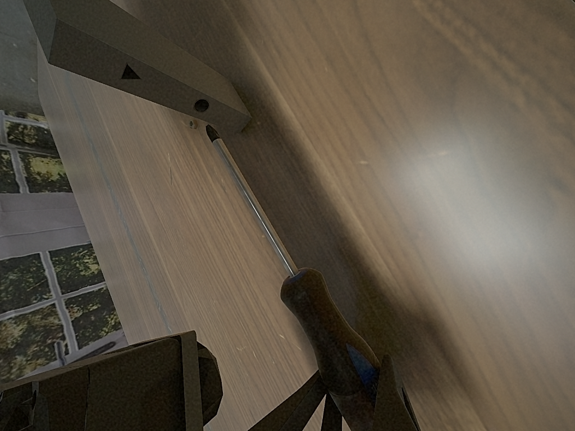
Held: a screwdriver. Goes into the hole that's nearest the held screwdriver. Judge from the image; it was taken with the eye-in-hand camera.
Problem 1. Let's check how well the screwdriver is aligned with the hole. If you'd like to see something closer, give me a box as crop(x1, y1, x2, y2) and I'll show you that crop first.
crop(140, 80, 240, 180)
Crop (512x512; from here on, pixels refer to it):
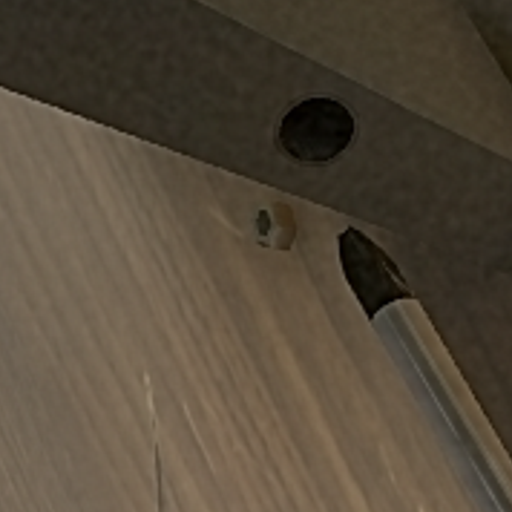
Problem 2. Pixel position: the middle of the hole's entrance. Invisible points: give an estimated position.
(317, 131)
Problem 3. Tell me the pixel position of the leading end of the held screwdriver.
(348, 233)
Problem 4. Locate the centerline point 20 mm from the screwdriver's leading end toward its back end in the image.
(434, 382)
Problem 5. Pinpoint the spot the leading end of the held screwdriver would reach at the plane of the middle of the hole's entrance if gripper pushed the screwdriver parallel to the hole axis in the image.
(277, 105)
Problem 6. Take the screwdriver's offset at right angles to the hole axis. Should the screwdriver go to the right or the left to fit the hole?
It should go to the right.
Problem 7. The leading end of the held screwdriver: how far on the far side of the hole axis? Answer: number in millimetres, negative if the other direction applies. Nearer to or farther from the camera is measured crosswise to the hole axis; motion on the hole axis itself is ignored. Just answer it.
-5.6
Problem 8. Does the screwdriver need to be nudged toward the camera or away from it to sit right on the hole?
Away from it
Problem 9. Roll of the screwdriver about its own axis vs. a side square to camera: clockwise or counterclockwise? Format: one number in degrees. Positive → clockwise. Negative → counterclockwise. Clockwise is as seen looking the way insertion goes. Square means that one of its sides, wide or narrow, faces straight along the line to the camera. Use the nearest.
-20
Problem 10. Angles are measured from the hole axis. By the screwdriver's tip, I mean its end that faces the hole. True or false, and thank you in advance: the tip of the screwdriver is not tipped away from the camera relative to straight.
True
